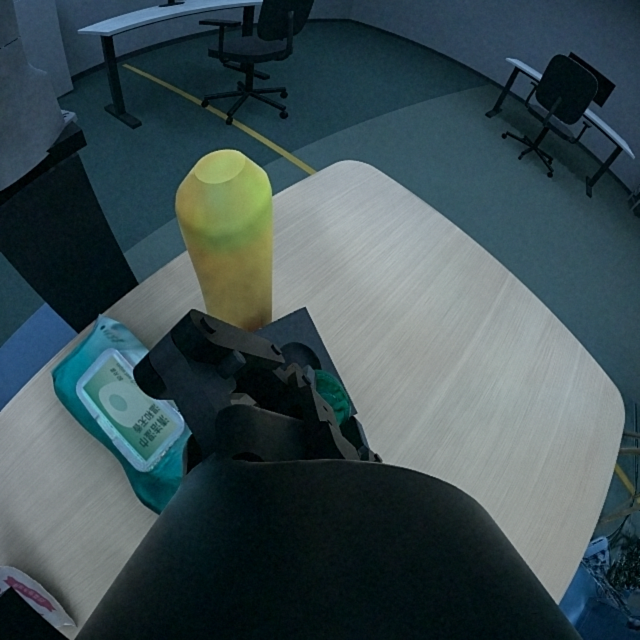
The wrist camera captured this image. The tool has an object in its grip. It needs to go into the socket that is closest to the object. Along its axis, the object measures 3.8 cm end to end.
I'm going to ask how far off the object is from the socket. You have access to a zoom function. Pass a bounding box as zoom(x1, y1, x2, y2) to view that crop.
zoom(240, 300, 380, 440)
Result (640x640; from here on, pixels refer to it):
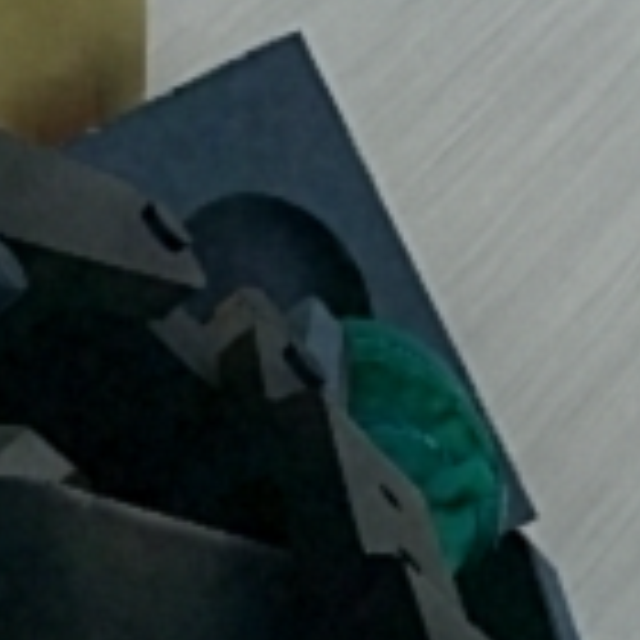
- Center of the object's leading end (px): (370,443)
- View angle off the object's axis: 13 deg
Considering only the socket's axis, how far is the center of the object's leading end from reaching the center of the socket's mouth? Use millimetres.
Unclear from nearly end-on: about 26 to 49 mm. A side view would settle it.
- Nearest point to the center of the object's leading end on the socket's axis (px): (284,353)
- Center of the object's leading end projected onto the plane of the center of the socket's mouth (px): (338,391)
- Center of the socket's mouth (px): (264,313)
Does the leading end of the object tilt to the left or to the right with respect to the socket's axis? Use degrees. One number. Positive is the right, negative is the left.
4
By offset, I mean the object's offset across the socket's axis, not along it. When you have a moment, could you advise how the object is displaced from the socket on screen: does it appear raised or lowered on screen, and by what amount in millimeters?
Lowered, 13 mm
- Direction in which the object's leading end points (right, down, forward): [-0.07, 0.02, 1.00]
